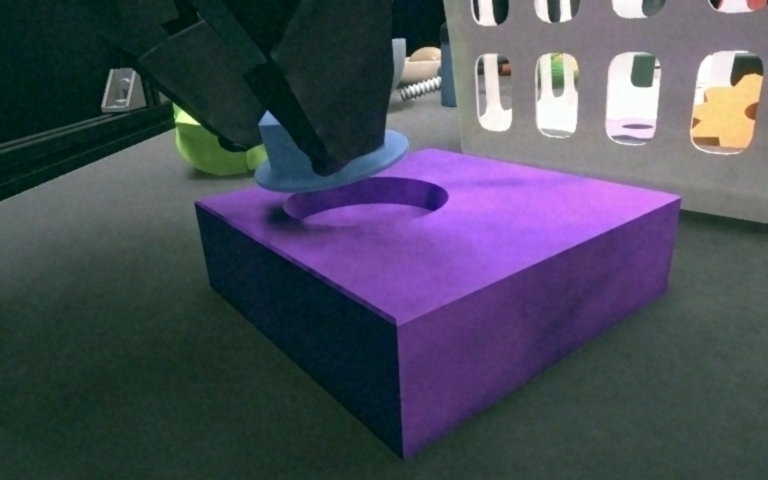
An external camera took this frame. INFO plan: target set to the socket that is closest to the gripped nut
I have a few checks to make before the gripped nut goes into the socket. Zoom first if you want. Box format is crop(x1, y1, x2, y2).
crop(120, 40, 500, 420)
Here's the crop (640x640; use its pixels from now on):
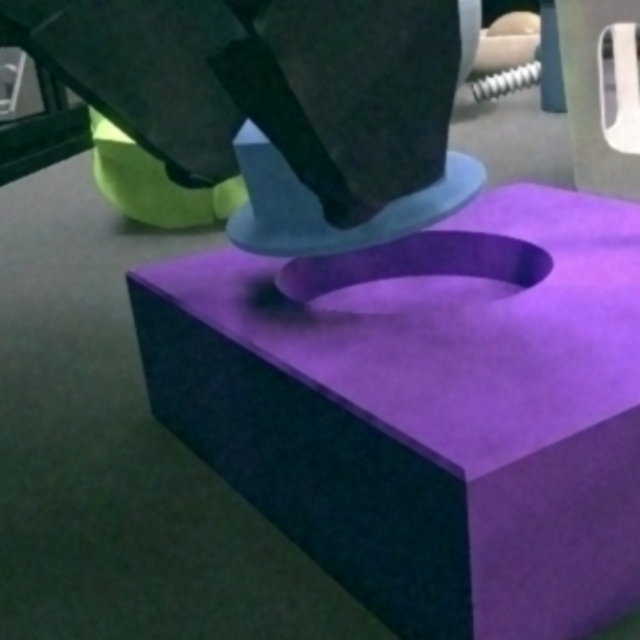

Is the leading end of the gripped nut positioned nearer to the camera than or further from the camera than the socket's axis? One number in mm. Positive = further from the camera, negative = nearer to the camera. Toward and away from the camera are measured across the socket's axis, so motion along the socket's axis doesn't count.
-5.6

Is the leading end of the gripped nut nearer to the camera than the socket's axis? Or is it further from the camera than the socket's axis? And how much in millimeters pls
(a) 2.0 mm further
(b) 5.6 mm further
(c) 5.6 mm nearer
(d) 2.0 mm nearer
c

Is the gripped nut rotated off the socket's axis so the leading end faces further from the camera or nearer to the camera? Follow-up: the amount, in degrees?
Further, 6°

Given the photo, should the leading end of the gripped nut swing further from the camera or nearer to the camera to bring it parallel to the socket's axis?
Nearer

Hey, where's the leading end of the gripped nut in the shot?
(358, 205)

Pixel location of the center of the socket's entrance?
(414, 266)

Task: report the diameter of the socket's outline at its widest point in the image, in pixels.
278 px

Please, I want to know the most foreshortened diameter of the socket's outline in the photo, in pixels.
81 px

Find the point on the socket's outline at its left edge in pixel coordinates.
(275, 276)

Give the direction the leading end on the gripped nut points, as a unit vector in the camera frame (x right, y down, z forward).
[0.19, 0.87, 0.46]

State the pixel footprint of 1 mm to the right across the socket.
7.1

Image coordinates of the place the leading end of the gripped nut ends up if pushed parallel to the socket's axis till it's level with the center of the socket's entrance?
(365, 282)

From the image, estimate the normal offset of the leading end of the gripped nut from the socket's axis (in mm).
8.9 mm
